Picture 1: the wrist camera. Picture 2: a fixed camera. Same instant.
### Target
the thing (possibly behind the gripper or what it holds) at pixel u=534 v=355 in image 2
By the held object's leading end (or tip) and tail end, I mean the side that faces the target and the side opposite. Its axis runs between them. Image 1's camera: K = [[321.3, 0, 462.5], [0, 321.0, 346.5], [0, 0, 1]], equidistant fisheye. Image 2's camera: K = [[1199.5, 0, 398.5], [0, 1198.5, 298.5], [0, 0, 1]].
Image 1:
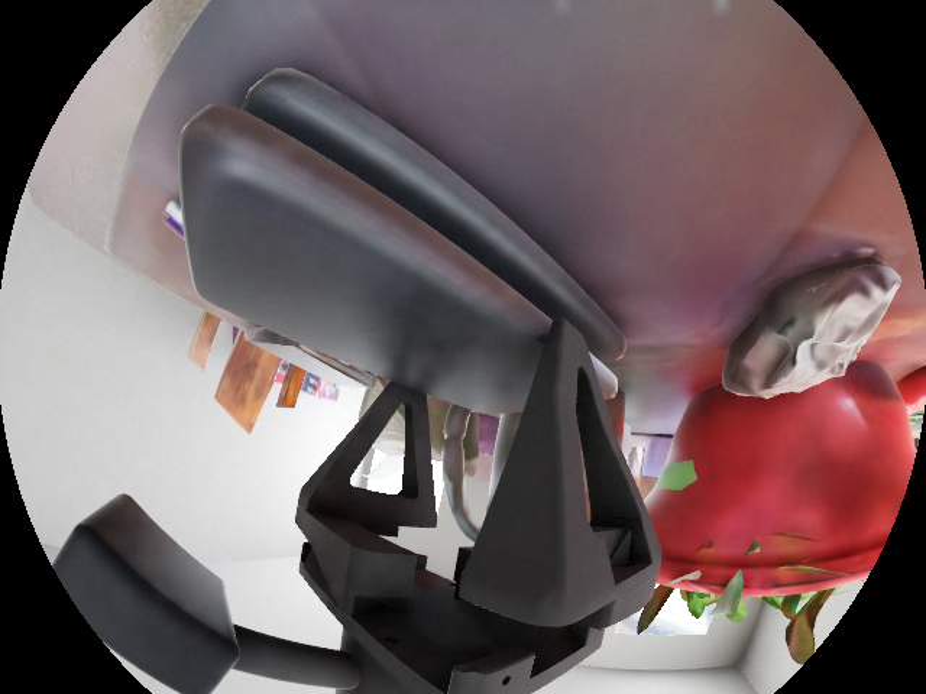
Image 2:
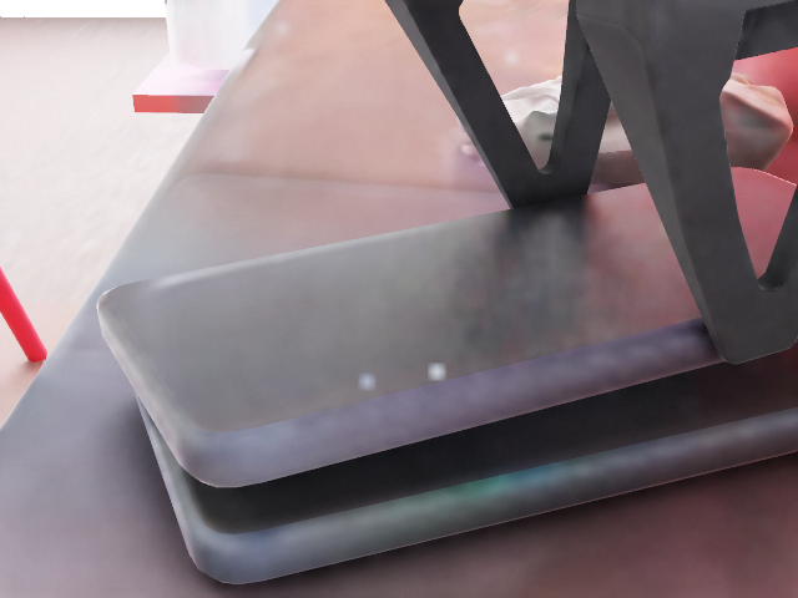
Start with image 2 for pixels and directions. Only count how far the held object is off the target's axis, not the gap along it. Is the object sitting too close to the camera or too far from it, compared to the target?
Too close
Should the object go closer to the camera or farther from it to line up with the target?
Farther
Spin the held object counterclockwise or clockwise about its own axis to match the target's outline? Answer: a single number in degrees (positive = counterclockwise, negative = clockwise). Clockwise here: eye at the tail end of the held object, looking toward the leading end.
0
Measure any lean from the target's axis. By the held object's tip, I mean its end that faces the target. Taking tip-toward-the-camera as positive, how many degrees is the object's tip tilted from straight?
6 degrees
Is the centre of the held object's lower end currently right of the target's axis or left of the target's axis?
Left
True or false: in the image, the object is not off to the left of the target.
False
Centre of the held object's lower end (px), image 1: (413, 322)
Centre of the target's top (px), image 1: (440, 295)
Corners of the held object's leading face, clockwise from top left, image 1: (216, 91), (620, 377), (484, 400), (194, 268)
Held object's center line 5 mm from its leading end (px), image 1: (410, 335)
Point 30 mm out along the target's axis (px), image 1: (420, 374)
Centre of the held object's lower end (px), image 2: (520, 318)
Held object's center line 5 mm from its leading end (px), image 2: (519, 296)
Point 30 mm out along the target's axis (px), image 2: (539, 231)
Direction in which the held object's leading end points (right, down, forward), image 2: [0.08, 0.92, 0.38]
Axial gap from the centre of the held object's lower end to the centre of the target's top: 12.6 mm
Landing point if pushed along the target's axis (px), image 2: (518, 369)
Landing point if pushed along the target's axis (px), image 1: (421, 291)
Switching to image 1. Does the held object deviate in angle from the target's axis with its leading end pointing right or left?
Left
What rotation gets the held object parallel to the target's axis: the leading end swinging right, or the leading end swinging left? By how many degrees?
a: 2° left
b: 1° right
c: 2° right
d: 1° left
c
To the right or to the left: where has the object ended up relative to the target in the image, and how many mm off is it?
To the left, 6.8 mm
